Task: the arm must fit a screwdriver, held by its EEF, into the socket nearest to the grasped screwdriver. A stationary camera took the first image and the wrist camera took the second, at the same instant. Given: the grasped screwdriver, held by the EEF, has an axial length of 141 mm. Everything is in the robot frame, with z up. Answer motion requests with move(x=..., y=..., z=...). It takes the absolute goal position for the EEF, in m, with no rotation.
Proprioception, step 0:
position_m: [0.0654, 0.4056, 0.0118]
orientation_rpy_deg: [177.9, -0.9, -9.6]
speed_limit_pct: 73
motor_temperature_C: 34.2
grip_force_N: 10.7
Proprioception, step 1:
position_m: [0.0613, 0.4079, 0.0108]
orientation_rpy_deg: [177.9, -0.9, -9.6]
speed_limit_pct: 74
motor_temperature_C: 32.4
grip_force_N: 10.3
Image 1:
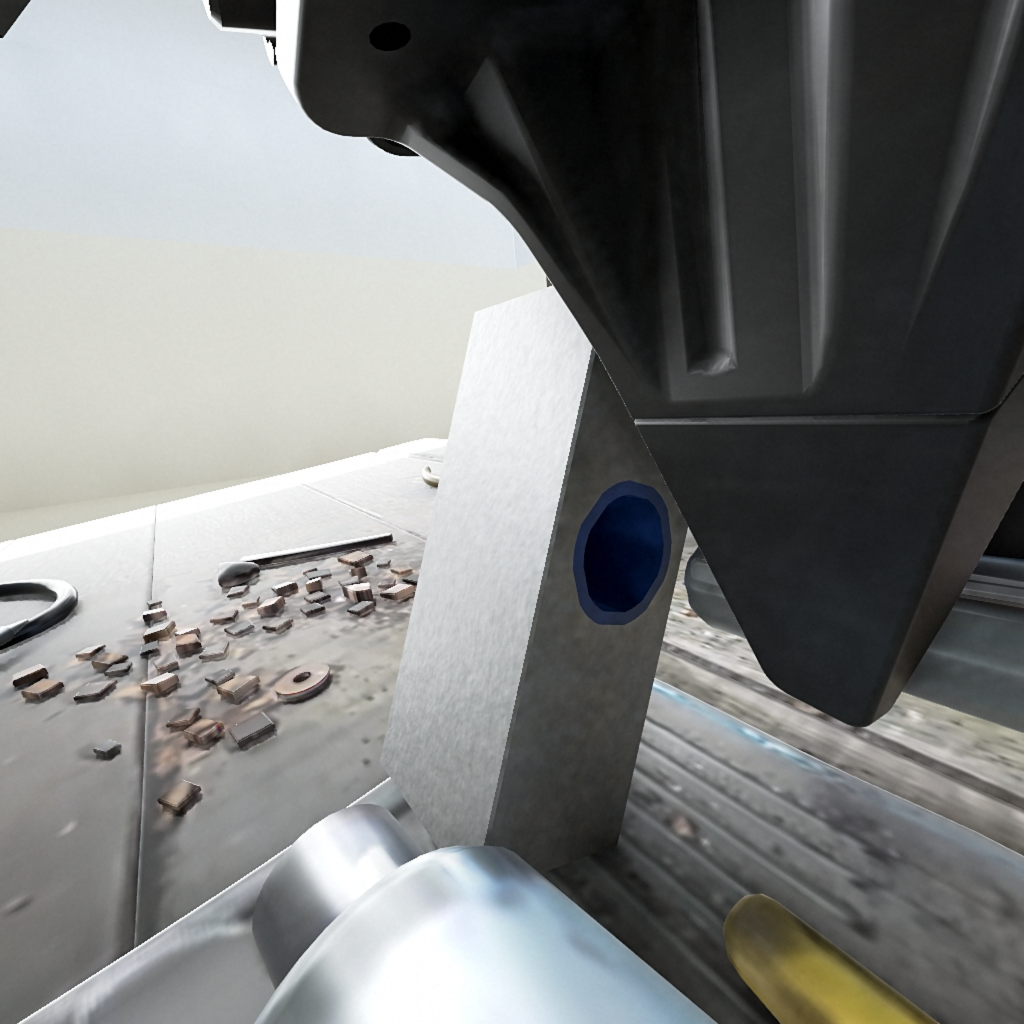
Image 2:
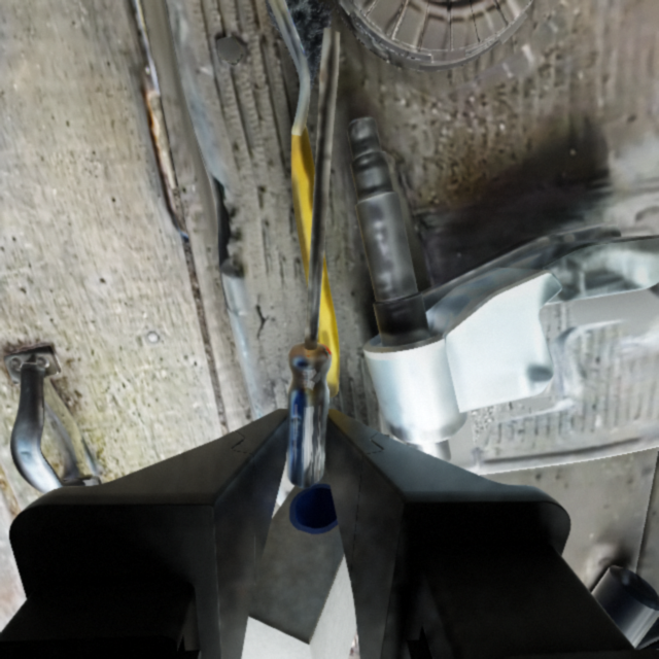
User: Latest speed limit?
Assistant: 74%

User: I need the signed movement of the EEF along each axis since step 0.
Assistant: [-0.0041, 0.0023, -0.0010]

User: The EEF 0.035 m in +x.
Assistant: move(x=0.0963, y=0.4079, z=0.0108)
